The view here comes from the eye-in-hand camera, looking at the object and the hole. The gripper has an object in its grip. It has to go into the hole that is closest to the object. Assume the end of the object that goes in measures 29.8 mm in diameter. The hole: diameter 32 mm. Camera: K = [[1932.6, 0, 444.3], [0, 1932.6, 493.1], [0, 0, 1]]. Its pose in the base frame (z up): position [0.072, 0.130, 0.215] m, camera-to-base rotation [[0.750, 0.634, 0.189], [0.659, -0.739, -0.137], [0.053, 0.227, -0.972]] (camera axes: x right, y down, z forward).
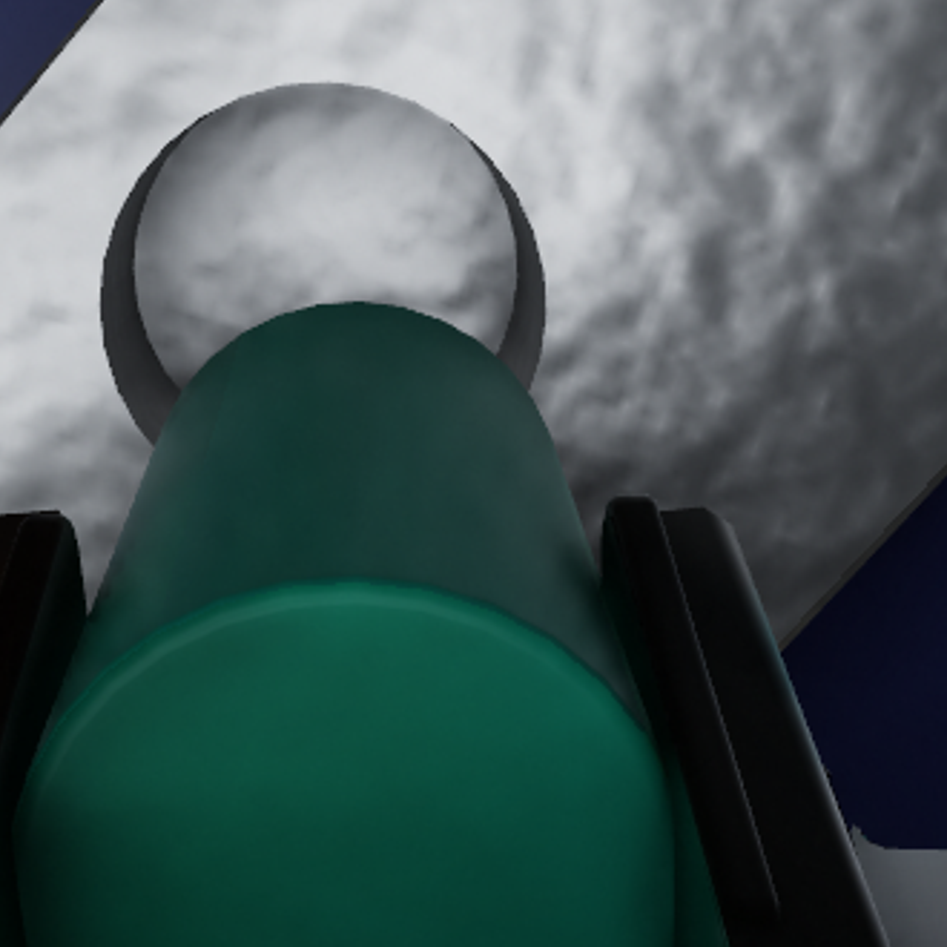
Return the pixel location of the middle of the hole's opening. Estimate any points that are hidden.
(324, 309)

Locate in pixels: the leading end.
(356, 500)

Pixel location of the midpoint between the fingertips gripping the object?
(349, 667)

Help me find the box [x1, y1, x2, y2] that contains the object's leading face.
[152, 300, 559, 688]

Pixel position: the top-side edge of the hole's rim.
(321, 81)

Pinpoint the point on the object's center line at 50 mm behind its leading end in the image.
(349, 807)

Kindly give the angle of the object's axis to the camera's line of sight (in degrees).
17.2°

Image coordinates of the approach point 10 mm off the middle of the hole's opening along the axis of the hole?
(323, 330)

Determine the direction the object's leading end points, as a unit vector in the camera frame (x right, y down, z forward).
[-0.04, -0.29, 0.96]

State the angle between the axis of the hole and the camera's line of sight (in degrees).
7.7°

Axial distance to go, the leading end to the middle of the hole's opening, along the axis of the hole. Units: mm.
Can't tell exactly from nearly end-on: about 0 to 6 mm. A side view would settle it.

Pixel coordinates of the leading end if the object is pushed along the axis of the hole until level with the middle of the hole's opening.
(356, 496)

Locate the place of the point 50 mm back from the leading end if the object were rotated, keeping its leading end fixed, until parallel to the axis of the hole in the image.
(365, 741)

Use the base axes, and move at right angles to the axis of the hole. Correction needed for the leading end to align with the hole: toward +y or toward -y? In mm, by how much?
+y, 9.0 mm

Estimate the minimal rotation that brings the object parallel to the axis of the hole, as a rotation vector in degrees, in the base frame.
[-4, -2, 0]

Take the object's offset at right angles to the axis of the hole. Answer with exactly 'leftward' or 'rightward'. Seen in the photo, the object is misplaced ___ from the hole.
rightward

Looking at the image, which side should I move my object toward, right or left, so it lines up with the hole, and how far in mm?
Left, 2.1 mm

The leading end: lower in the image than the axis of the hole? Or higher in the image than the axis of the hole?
Lower

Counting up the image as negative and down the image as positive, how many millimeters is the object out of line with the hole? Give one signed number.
+13.8 mm

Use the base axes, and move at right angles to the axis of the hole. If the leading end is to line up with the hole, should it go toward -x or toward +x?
-x

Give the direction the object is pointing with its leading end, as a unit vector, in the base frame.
[-0.03, 0.06, -1.00]

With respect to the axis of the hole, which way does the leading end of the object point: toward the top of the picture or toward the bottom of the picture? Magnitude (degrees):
Up, 3.9°

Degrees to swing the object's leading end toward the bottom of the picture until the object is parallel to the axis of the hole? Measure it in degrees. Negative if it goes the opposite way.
3.9
